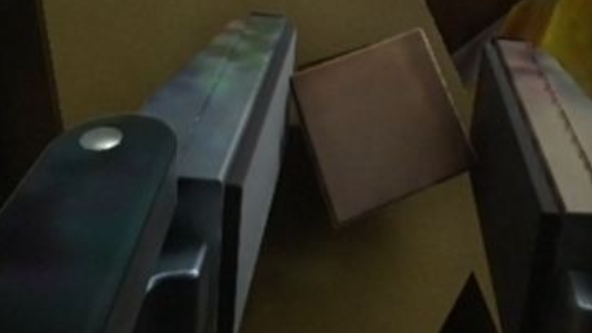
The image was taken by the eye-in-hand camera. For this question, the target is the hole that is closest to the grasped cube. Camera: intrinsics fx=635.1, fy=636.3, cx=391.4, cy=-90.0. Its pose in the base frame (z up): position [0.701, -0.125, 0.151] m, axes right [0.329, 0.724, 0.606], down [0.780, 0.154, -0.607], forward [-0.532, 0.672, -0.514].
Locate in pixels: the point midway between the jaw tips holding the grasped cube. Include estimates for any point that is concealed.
[383, 82]
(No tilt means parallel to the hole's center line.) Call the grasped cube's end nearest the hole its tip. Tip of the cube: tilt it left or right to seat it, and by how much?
Left by 13°
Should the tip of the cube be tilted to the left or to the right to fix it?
The tip should be tilted to the left.
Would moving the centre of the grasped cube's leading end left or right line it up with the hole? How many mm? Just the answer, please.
Right, 1.5 mm
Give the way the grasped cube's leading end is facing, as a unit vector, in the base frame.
[-0.15, 0.60, -0.78]
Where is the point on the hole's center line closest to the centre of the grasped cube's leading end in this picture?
[382, 100]
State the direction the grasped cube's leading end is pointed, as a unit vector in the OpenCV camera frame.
[-0.09, 0.45, 0.89]
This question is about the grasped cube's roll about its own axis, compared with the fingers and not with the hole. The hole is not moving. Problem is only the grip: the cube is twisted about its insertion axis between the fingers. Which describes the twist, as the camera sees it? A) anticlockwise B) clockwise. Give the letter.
A
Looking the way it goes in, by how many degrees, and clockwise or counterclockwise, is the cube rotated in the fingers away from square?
It's rotated 26° counterclockwise away from square.
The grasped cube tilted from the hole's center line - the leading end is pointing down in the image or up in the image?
Up
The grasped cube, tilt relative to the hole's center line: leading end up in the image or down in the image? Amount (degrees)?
Up, 8°
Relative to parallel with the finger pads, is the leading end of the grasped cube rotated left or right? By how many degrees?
Left, 1°
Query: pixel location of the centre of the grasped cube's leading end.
[372, 139]
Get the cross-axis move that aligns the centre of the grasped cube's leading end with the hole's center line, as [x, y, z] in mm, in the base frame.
[-5.5, 3.0, 1.8]
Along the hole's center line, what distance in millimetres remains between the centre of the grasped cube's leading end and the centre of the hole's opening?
3.9 mm
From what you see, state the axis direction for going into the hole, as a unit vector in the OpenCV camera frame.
[-0.32, 0.54, 0.78]
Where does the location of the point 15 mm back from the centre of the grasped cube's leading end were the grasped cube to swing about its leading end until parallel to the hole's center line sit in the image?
[404, 111]
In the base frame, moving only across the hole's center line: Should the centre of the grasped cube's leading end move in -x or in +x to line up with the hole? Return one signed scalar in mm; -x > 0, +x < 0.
+5.5
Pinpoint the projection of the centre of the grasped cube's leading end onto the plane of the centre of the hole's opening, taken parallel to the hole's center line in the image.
[365, 145]
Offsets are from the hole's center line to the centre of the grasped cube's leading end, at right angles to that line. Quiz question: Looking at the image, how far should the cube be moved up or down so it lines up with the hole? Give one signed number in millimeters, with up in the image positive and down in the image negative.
+6.3 mm
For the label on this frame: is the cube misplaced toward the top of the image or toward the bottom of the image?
Bottom
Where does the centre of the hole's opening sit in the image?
[375, 107]
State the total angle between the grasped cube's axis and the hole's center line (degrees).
15°
